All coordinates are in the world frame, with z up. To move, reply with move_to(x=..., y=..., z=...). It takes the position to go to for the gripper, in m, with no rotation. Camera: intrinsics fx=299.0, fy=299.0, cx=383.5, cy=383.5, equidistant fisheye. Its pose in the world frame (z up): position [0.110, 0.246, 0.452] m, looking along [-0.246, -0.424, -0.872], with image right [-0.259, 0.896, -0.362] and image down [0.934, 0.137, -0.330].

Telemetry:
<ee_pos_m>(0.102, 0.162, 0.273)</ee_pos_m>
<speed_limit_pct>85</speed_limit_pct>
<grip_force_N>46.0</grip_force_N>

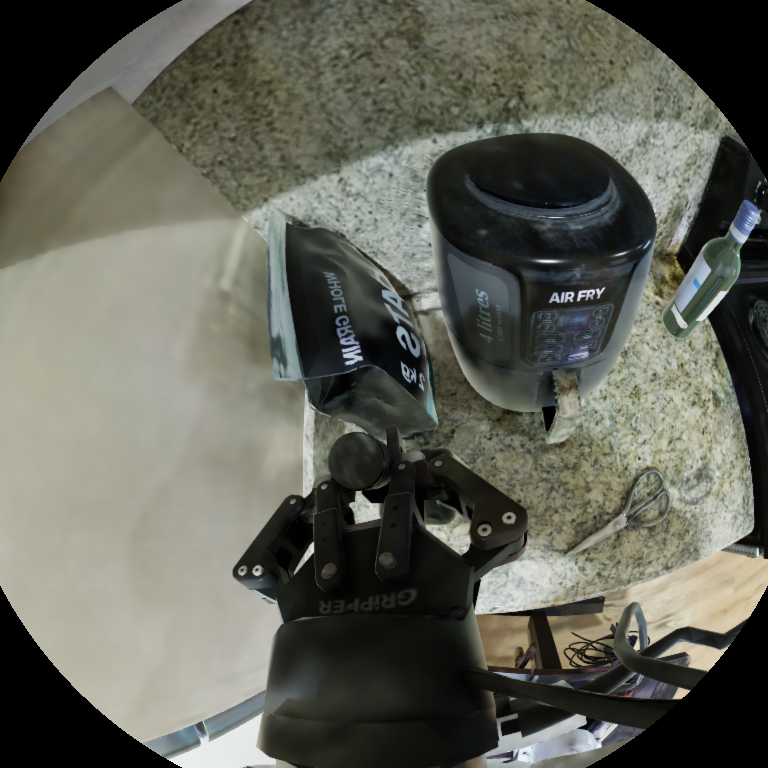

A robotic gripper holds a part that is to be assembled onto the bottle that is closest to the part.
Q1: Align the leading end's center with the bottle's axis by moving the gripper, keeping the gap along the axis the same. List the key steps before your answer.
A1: Now at (0.102, 0.162, 0.273)
Move by (0.013, 0.001, 0.000)
x: 0.102 + 0.013 = 0.115
y: 0.162 + 0.001 = 0.163
z: 0.273 + 0.000 = 0.273
Answer: move_to(x=0.115, y=0.163, z=0.273)
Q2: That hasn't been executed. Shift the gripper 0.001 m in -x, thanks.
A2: move_to(x=0.101, y=0.162, z=0.273)
